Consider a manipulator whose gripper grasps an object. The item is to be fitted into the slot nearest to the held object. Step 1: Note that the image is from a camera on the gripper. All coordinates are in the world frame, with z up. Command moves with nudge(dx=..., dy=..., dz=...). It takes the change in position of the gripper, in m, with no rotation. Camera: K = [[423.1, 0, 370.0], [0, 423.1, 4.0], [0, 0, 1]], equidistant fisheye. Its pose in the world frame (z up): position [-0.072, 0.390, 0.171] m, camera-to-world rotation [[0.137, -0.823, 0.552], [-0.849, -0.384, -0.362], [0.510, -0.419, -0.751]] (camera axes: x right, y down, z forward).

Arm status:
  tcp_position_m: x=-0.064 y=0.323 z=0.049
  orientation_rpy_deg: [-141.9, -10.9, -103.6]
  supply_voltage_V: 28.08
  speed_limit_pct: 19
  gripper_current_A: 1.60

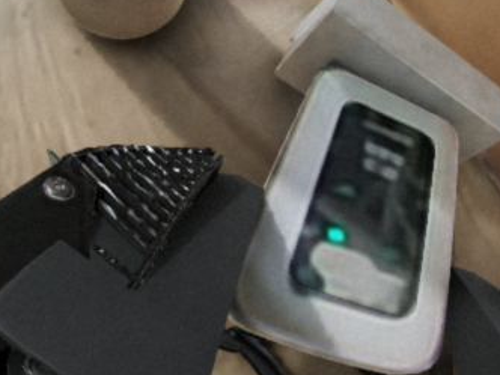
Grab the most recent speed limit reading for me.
19%
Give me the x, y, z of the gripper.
x=-0.064 y=0.323 z=0.049
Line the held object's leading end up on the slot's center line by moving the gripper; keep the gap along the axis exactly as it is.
nudge(dx=-0.002, dy=-0.003, dz=-0.005)
